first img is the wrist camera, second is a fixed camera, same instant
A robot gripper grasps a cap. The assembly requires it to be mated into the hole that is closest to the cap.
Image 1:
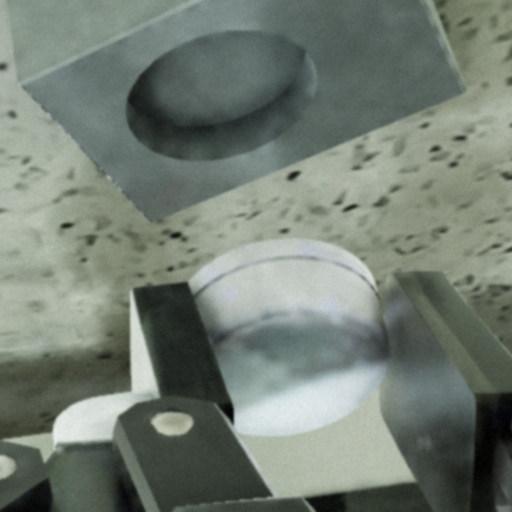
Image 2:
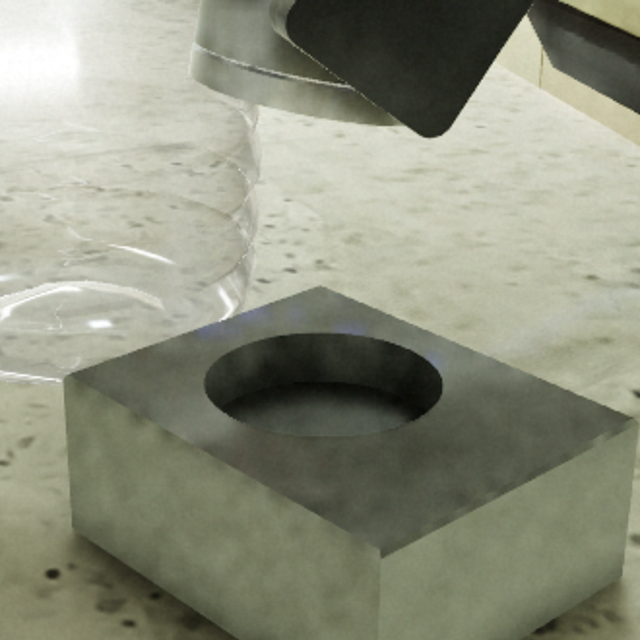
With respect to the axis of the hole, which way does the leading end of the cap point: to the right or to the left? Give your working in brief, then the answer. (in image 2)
Leading end at (313, 98)
10 mm back along its center line: (330, 9)
If it were straight, that would be at (314, 9)
The difference has a component of 16.1 px to the right
At about 9.15 px/mm, that's 16.1 / 9.15 = 1.8 mm
Its rear end leans asin(1.8 / 10) = 10° that way, so its leading end points to the left
=> left
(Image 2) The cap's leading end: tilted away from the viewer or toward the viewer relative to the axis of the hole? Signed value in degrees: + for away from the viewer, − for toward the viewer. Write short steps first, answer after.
If it were straight, the cap would be seen about 74° from end-on
It's seen about 80° from end-on
Its rear end leans 80 - 74 = 6° away from the viewer, so its leading end points toward the viewer
=> -6
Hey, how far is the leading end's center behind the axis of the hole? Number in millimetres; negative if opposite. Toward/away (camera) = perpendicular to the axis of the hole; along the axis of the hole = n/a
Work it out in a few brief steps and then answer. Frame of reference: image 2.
Image 2: leading end at (313, 98), hole at (323, 381)
Image 1: leading end at (273, 310), hole at (221, 99)
Let g be the gap along the axis, d the offset away from image 2's camera, and s the offset to the right in image 2
s ≈ -1.7 mm
In image 2 it looks 31.6 mm out along the axis: 0.9 g + 0.44 d = 31.6
In image 1 it looks 0.2 mm across the axis (right is positive): -0.88 d + 0.48 s = 0.2
Solving: g = 35.7 mm, d = -1.2 mm
=> -1.2
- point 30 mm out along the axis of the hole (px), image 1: (261, 267)
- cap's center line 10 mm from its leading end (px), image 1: (287, 366)
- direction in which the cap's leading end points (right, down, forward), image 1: [-0.08, -0.73, 0.68]
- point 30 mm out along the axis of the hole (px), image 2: (327, 145)
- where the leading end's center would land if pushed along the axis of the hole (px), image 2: (309, 385)
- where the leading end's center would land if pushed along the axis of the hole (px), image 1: (224, 107)
